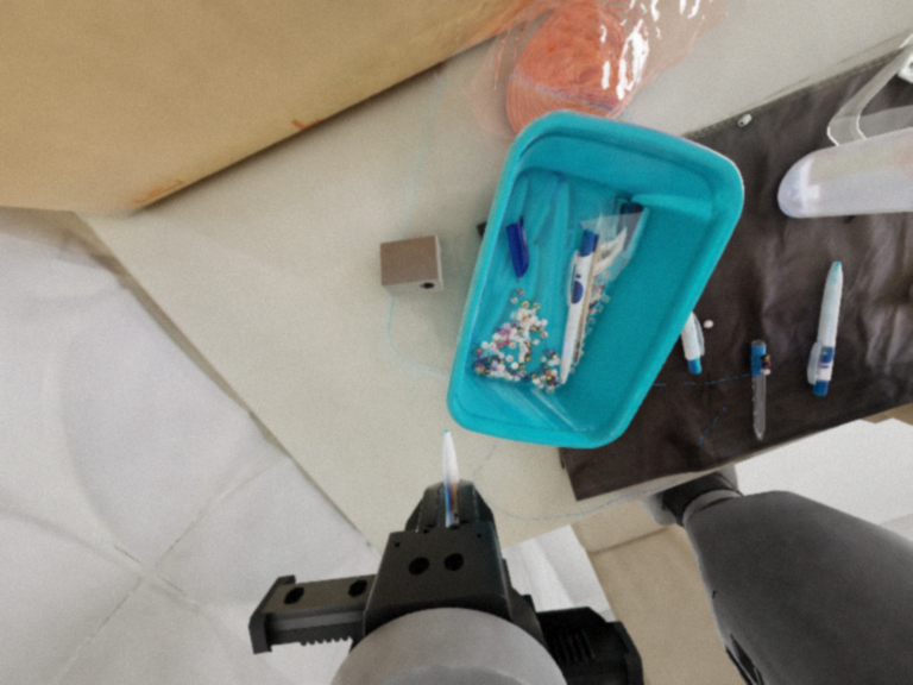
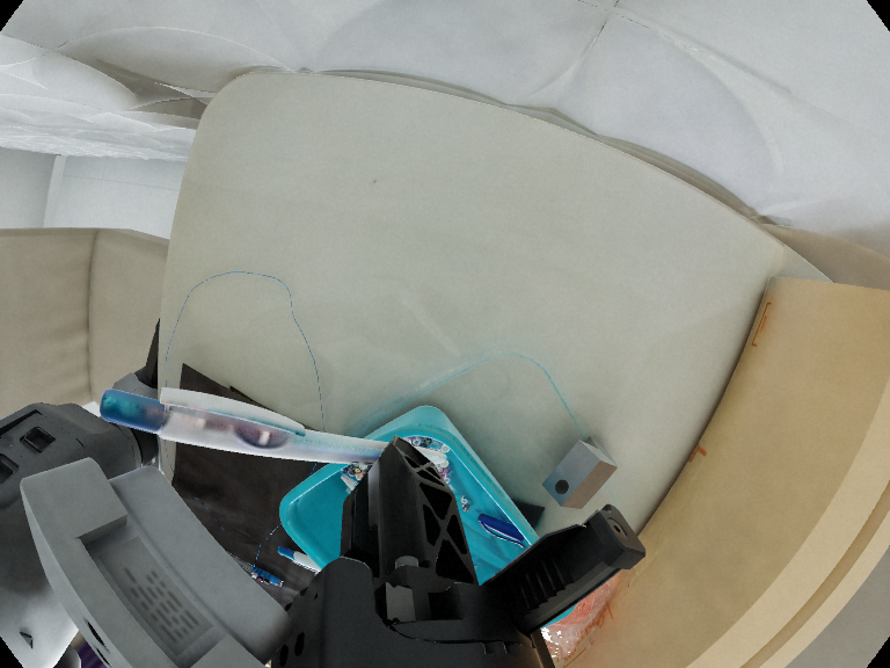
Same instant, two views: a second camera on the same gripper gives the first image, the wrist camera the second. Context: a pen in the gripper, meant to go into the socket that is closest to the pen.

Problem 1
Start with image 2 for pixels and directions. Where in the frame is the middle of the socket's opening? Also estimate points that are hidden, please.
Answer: (561, 487)
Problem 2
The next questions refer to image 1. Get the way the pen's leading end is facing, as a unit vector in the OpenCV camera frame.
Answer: [-0.10, -0.91, 0.40]
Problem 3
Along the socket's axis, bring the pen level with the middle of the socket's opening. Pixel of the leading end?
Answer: (435, 288)
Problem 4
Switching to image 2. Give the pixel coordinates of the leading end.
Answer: (444, 458)
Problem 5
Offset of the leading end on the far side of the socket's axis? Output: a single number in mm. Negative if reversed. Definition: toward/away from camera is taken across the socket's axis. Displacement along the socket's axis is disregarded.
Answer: 8
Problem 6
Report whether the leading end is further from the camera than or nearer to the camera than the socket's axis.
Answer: Further
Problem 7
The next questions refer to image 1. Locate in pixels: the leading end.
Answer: (446, 430)
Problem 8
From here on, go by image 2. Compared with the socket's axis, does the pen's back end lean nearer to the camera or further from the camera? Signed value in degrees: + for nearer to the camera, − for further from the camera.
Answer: 9
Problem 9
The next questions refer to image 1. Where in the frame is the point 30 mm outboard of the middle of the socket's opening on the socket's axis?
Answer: (430, 326)
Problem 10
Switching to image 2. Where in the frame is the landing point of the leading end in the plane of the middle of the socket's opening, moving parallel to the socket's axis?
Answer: (551, 485)
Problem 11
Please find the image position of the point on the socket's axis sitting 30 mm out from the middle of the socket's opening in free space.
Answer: (538, 481)
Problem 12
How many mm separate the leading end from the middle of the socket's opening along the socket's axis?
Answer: 100 mm
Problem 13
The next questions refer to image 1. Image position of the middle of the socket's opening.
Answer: (427, 285)
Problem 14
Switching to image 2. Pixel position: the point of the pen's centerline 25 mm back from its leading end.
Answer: (407, 455)
